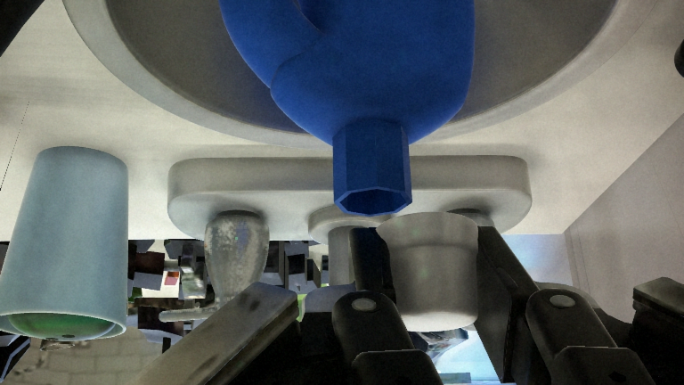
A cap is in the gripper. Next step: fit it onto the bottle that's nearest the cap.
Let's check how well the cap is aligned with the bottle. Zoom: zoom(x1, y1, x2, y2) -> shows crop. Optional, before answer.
zoom(300, 110, 560, 370)
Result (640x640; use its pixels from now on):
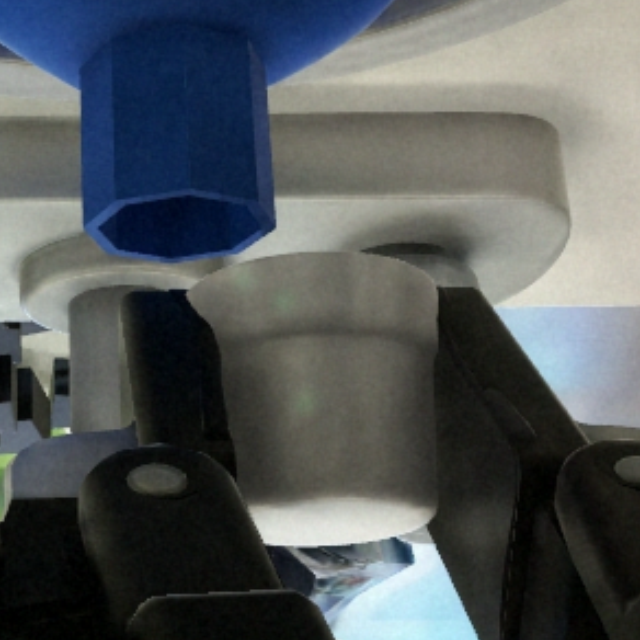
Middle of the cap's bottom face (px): (308, 297)
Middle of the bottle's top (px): (179, 228)
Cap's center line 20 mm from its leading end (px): (322, 493)
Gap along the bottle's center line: 0.009 m
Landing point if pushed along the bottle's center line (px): (301, 212)
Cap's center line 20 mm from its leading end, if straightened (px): (324, 493)
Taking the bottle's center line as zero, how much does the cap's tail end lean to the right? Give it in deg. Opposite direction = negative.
0
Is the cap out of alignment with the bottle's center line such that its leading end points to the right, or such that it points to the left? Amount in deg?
0°
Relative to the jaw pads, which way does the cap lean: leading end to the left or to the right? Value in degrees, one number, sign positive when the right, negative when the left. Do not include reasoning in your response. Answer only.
1
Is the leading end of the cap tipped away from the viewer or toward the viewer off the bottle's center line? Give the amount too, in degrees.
0°
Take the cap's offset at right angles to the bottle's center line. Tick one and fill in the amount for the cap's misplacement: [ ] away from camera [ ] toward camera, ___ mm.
Toward camera, 2 mm
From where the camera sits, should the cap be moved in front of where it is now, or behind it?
behind
